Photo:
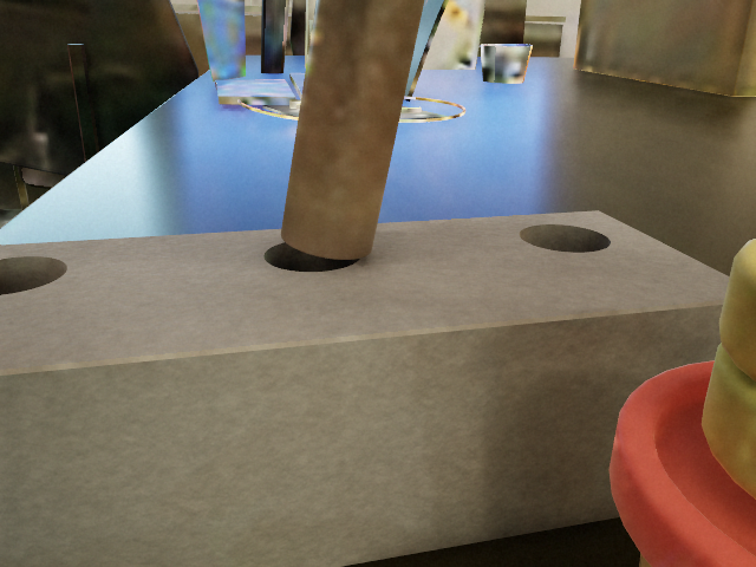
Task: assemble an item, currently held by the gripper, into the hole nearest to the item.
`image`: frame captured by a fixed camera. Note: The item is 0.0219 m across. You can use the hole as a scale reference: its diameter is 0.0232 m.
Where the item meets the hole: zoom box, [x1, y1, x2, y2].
[140, 0, 570, 430]
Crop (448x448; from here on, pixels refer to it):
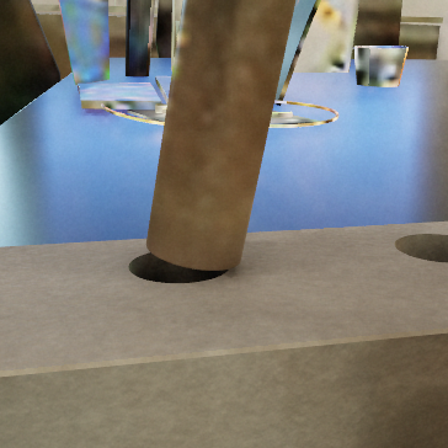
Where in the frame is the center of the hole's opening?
[179, 265]
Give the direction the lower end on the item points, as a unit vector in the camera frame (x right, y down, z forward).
[-0.20, 0.90, 0.39]
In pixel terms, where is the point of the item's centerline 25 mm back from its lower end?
[213, 144]
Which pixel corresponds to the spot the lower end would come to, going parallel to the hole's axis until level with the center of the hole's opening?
[194, 264]
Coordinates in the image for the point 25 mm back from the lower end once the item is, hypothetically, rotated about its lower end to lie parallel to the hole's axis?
[192, 141]
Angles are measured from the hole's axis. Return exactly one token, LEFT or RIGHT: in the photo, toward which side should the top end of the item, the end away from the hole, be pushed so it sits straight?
LEFT
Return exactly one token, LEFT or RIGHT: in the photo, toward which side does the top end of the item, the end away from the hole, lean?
RIGHT
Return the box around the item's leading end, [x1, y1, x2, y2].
[146, 234, 240, 271]
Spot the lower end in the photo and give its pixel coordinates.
[193, 251]
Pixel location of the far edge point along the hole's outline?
[179, 249]
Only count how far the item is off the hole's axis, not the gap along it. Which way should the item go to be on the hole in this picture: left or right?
left
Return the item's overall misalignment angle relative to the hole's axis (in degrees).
11
